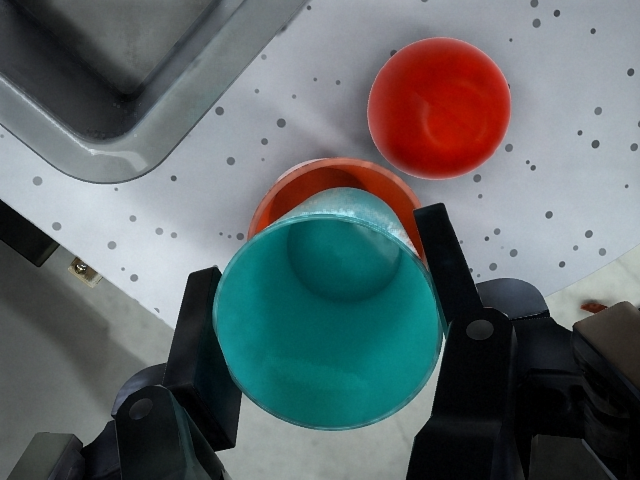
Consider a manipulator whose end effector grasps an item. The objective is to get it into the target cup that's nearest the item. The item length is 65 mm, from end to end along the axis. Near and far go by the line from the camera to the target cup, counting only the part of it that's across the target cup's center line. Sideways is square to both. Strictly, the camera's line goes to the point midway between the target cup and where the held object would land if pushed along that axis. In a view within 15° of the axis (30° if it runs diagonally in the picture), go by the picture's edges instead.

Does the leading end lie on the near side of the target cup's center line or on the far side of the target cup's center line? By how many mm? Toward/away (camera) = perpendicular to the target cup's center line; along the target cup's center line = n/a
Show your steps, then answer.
Leading end at (344, 246), target cup at (340, 250)
Gap along the axis ≈ 4.0 mm
Pushed straight in, it lands at (342, 242)
Its miss has a component of 6.0 px to the near side
Scale that way ≈ 3.03 px/mm
Offset = 6.0 / 3.03 = 2.0 mm
Answer: Near side, 2.0 mm
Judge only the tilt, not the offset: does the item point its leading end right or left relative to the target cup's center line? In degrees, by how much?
Right, 11°
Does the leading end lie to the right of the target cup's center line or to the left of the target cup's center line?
Right
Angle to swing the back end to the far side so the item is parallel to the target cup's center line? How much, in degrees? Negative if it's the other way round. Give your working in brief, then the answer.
Leading end at (344, 246)
50 mm back along its center line: (332, 301)
If it were straight, that would be at (381, 307)
The difference has a component of 26.9 px to the near side
At about 3.94 px/mm, that's 26.9 / 3.94 = 6.8 mm
Its back end leans asin(6.8 / 50) = 8° that way, so its leading end points to the far side
Answer: 8
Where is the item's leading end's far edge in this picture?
(372, 297)
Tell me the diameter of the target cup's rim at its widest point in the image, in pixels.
173 px
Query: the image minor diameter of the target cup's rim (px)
162 px
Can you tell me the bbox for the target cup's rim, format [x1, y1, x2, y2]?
[253, 165, 424, 330]
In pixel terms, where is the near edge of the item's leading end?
(315, 193)
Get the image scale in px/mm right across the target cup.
3.2
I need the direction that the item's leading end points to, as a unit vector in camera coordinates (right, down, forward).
[0.09, -0.25, 0.96]
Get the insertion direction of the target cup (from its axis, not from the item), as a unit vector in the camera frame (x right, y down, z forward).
[-0.14, -0.28, 0.95]
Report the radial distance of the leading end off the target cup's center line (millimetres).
2.7 mm
